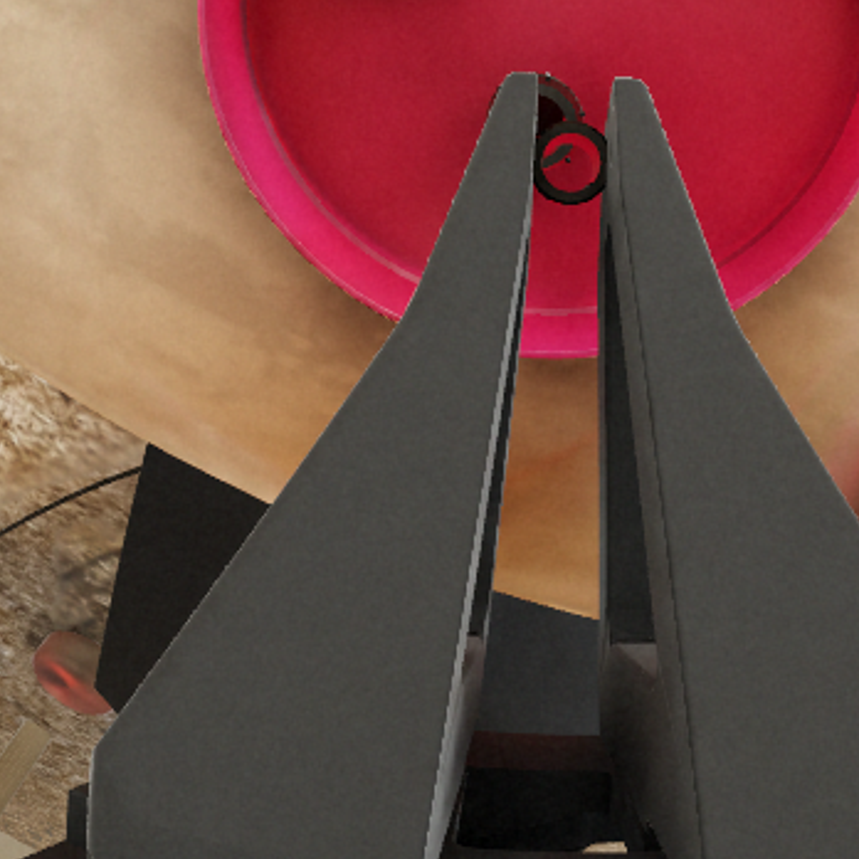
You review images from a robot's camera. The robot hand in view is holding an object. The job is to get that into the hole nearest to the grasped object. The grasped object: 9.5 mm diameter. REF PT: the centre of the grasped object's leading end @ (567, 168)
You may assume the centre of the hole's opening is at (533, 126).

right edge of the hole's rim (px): (567, 126)
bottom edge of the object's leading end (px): (567, 205)
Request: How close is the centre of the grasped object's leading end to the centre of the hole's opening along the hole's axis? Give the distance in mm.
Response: Hard to tell from nearly end-on: probably 10 to 24 mm. A look from the side would settle it.
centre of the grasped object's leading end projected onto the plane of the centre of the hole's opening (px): (566, 136)
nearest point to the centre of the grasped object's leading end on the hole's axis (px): (527, 157)
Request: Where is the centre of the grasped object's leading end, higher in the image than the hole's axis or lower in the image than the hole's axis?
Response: lower
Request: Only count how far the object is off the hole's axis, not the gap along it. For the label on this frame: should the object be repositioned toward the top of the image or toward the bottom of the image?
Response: Top
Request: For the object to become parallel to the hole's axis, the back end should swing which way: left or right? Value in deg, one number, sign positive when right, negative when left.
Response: -1
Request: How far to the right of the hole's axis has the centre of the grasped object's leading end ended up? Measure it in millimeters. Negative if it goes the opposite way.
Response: 5.1
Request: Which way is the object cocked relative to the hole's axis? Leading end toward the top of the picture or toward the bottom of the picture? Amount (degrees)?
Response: 17° down
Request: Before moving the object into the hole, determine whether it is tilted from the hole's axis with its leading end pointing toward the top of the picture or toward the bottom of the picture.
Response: down
